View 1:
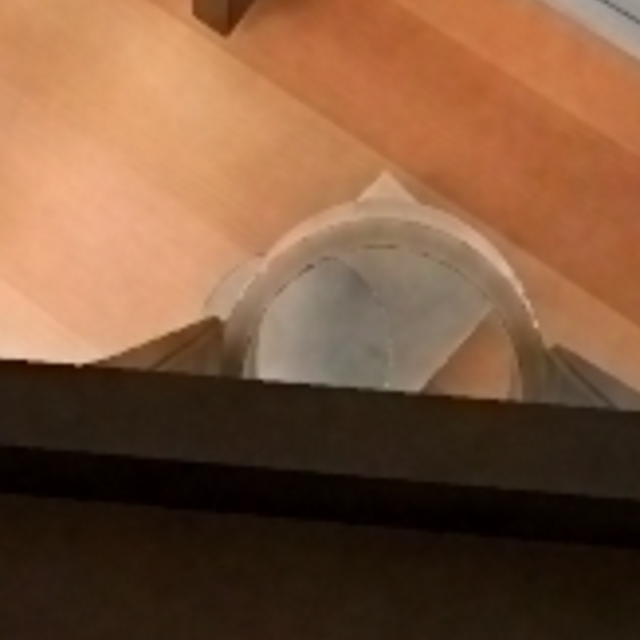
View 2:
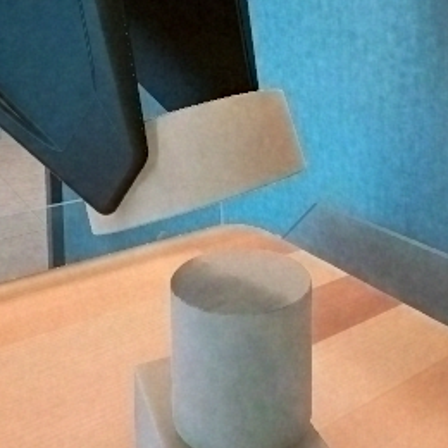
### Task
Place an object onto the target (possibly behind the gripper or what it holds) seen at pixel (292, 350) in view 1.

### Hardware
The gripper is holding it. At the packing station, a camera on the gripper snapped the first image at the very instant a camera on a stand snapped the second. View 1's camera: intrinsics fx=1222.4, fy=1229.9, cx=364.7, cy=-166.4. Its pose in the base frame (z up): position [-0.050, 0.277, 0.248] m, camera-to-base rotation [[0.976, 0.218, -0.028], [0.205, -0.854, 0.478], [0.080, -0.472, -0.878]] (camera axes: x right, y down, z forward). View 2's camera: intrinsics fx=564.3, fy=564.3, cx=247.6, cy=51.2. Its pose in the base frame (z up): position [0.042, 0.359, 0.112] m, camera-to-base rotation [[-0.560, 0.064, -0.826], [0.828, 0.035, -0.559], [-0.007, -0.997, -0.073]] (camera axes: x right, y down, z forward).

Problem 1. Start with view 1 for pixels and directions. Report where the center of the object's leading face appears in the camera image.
x=383, y=358
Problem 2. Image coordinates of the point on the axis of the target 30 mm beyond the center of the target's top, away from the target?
x=299, y=325
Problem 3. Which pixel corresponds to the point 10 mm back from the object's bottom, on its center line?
x=382, y=382
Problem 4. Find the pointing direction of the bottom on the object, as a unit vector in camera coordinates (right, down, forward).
[0.03, 0.14, 0.99]
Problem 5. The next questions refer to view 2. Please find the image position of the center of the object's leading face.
x=202, y=199
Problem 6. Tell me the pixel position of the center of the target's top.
x=241, y=276
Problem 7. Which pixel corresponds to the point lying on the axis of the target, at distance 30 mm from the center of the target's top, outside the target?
x=239, y=131
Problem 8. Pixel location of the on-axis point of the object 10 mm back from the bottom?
x=188, y=147
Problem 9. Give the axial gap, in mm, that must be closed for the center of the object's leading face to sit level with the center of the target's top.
19.4 mm
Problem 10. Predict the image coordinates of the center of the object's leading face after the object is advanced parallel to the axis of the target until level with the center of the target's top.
x=204, y=300
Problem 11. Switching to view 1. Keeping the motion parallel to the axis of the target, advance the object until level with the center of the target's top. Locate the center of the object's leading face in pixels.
x=371, y=371
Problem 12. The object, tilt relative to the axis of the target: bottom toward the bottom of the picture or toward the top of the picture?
Up
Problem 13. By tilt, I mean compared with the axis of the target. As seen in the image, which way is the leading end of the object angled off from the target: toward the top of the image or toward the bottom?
top
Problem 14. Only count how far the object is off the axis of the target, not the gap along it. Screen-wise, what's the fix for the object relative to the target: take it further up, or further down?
Take it further up on the screen.
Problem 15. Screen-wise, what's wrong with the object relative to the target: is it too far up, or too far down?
It's too far down on the screen.
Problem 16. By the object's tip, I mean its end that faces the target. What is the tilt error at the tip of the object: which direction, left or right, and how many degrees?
Right, 6°
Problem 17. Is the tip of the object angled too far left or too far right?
Too far right
